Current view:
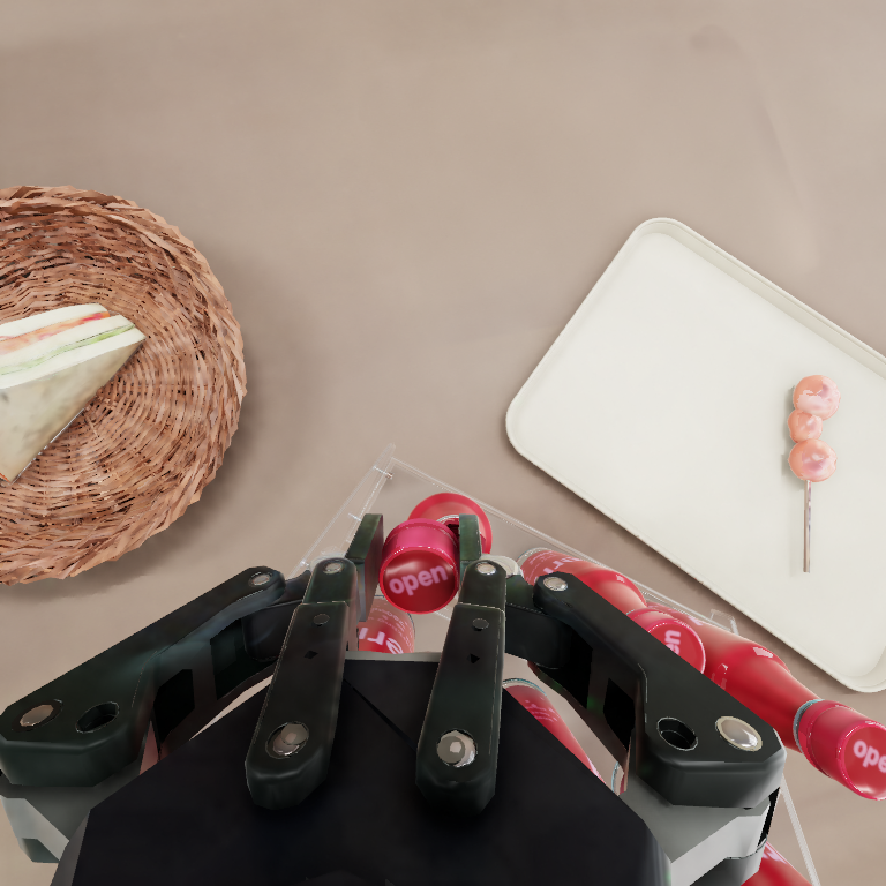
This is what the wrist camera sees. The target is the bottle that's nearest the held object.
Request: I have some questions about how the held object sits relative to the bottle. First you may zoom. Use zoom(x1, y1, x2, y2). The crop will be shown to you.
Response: zoom(270, 460, 520, 710)
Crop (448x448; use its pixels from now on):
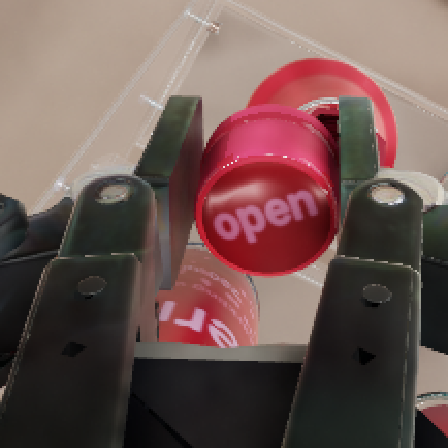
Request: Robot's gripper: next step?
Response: Tilt the held object's back end 3° right and 26° up in the image, pivoting on its leading end. Move the held object 14.0 mm right. Then slide it straight on.
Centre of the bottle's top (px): [334, 159]
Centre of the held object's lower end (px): [271, 167]
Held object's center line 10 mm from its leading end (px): [268, 195]
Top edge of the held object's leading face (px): [270, 103]
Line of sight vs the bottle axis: 7°
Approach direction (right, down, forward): [-0.05, 0.15, 0.99]
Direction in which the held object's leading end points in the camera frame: [0.01, -0.30, 0.95]
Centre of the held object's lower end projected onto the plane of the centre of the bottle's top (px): [272, 162]
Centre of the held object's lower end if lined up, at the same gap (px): [338, 164]
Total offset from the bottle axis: 14.0 mm
